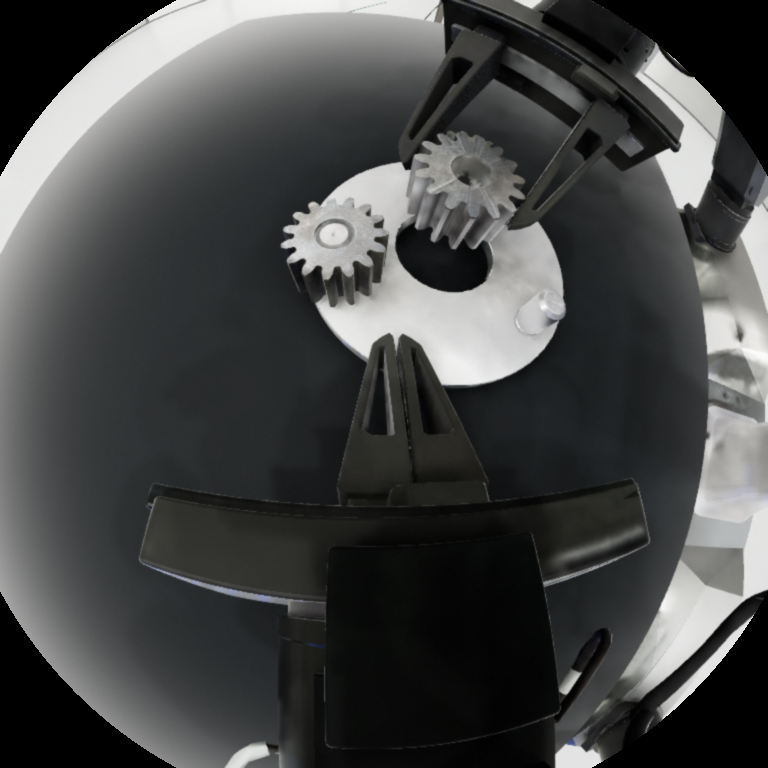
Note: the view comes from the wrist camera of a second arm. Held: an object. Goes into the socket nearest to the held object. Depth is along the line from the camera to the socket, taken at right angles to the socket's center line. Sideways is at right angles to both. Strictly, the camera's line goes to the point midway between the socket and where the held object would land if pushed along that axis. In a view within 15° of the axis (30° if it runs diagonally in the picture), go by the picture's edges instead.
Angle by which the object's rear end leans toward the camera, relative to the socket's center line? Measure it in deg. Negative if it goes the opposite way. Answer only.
10
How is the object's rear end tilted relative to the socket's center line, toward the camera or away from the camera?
toward
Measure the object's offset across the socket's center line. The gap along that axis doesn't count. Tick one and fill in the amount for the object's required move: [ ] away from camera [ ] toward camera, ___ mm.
Toward camera, 3 mm
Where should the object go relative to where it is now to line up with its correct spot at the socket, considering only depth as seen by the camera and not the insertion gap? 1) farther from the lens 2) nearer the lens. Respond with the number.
2
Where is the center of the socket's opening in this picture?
[445, 247]
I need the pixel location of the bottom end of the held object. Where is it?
[454, 206]
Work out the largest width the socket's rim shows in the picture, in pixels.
101 px
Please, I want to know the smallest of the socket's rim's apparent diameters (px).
76 px
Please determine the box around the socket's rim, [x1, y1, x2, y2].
[395, 210, 493, 292]
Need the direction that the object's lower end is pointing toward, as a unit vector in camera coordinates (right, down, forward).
[-0.04, -0.02, 1.00]
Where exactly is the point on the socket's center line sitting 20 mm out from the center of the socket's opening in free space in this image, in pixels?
[456, 222]
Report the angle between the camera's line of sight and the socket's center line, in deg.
39°
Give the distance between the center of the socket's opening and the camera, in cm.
15.3 cm
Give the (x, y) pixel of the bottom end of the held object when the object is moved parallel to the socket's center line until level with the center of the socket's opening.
[440, 240]
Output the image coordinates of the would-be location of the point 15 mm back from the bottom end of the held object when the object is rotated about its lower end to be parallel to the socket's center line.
[464, 182]
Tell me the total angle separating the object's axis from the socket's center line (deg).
11°
